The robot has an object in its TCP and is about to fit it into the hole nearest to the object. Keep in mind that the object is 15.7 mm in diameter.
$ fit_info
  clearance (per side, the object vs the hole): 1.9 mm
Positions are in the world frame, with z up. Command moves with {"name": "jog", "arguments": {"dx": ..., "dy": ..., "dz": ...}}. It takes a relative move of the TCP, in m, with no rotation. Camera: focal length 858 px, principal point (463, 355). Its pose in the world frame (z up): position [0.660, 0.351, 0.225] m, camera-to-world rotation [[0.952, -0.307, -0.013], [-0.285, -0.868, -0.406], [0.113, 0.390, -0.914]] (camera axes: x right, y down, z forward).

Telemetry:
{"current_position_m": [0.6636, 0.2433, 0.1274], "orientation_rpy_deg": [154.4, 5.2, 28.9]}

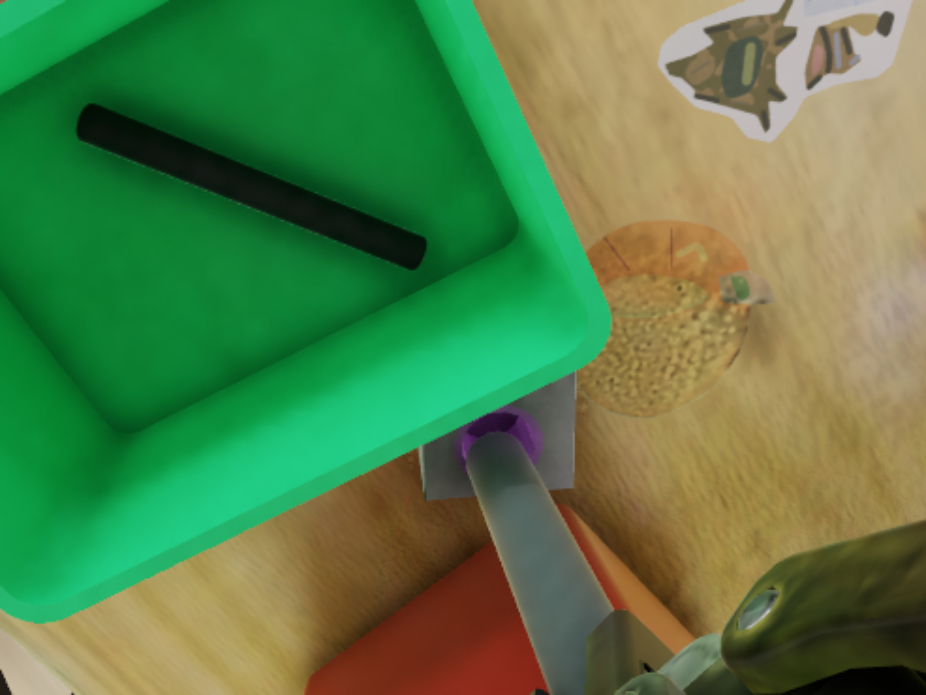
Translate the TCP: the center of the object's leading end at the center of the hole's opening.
{"name": "jog", "arguments": {"dx": 0.0020, "dy": 0.0021, "dz": -0.0016}}
